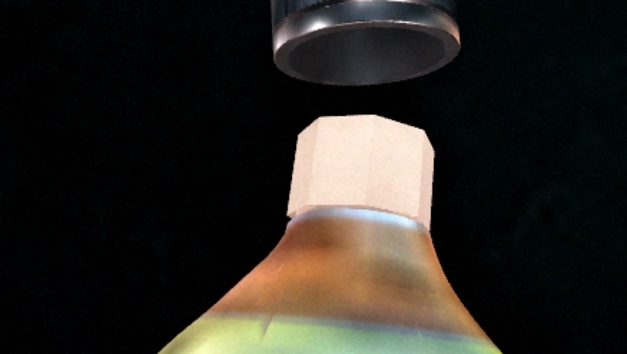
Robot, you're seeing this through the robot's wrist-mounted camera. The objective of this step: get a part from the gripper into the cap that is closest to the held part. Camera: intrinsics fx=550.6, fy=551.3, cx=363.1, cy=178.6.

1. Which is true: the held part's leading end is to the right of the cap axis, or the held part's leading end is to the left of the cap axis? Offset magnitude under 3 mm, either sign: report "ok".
ok
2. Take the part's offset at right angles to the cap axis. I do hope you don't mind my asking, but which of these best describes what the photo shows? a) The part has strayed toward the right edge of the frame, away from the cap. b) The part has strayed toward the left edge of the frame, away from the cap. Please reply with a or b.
b
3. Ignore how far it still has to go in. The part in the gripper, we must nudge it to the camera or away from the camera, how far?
To the camera, 10.8 mm.
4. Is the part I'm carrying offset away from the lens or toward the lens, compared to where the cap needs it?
It's offset away from the lens.
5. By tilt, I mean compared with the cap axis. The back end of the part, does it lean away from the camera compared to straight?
No
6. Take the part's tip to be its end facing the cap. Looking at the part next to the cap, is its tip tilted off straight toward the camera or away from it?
Its tip is tilted off away from the camera.
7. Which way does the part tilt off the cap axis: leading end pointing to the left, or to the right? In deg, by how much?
Right, 9 degrees
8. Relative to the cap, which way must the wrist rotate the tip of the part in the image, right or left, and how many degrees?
Left, 9 degrees
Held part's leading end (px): (366, 142)
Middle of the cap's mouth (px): (367, 57)
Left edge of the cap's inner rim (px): (287, 63)
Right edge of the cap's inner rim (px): (446, 52)
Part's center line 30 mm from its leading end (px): (349, 308)
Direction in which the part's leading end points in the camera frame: [0.10, -0.95, 0.30]
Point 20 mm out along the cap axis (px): (374, 176)
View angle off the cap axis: 71 degrees
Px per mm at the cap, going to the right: 6.0
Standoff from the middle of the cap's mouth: 12.4 mm
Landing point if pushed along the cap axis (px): (362, 77)
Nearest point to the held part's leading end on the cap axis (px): (371, 130)
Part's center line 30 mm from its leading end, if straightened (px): (377, 308)
